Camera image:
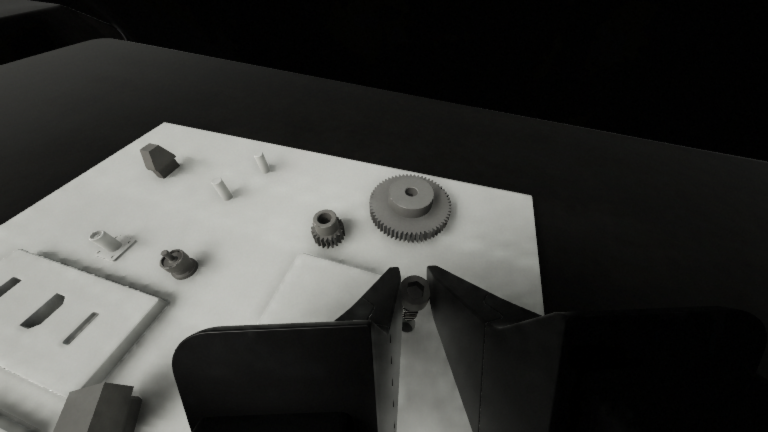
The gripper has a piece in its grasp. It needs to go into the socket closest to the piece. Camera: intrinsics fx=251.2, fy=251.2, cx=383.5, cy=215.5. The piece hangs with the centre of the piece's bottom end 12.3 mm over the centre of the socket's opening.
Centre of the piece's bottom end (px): (409, 312)
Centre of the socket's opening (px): (406, 323)
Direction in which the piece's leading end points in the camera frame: [-0.01, 0.63, 0.78]
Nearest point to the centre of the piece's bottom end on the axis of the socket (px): (408, 315)
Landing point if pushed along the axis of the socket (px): (407, 320)
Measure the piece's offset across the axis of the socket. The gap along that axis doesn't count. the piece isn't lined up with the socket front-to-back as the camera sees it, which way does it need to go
forward, toward the camera
